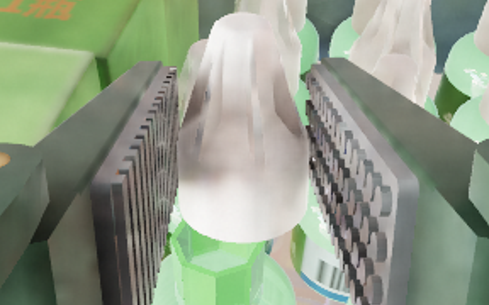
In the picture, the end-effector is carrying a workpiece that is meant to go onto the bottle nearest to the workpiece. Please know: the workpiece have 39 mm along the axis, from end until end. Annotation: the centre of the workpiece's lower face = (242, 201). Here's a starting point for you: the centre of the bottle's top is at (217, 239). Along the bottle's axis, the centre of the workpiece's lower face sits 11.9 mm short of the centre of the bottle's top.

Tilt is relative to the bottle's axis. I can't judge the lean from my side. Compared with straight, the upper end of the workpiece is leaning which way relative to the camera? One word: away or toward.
away

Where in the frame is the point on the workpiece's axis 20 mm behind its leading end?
(242, 119)

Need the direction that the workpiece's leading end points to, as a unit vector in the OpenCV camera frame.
[0.03, 0.77, 0.63]

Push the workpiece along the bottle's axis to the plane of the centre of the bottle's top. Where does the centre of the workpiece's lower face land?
(241, 237)

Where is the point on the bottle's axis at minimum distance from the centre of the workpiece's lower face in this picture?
(217, 203)

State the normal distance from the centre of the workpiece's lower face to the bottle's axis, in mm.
5
